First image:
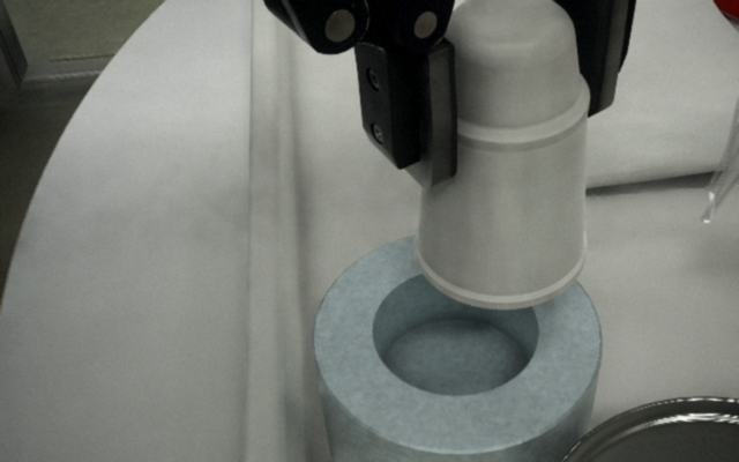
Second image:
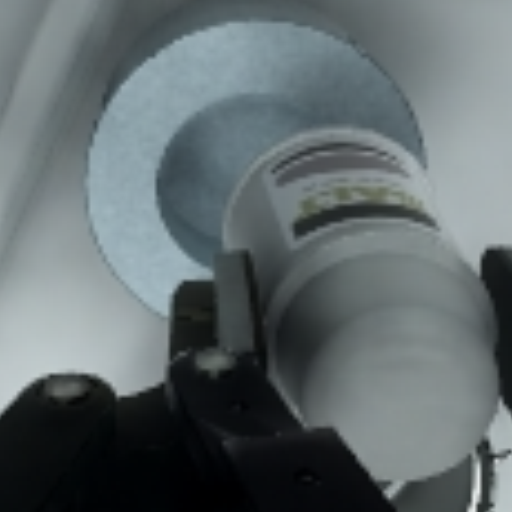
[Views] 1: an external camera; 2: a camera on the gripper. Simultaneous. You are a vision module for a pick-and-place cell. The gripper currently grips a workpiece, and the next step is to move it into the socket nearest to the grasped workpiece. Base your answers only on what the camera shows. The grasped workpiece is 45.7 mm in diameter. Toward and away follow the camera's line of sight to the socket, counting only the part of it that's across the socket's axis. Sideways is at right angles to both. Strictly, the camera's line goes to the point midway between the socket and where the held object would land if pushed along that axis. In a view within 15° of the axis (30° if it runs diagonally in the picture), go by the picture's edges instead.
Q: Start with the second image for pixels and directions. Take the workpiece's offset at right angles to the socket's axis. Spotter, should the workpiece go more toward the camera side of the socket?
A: Yes
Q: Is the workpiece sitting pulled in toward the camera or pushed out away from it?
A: Pushed out away from the camera, 5.2 mm.
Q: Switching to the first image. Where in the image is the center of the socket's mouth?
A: (454, 327)
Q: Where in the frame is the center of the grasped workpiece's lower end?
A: (499, 246)
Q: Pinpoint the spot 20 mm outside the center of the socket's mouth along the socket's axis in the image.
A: (454, 279)
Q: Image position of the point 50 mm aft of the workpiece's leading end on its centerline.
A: (505, 92)
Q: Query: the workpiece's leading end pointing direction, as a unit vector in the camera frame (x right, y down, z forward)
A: [0.07, 0.72, 0.69]
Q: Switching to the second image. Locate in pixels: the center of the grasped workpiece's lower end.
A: (330, 228)
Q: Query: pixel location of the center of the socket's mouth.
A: (254, 188)
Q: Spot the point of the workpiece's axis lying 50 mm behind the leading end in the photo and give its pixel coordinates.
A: (377, 341)
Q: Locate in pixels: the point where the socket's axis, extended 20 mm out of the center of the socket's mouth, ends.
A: (261, 218)
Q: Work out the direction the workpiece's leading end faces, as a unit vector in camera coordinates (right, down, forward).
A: [0.03, -0.30, 0.95]
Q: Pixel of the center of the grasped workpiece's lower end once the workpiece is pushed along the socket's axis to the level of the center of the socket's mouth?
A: (313, 190)
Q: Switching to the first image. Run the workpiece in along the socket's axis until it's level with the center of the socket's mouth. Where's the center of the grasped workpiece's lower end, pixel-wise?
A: (496, 308)
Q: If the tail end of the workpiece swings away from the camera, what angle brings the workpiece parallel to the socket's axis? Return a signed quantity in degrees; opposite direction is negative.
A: 0
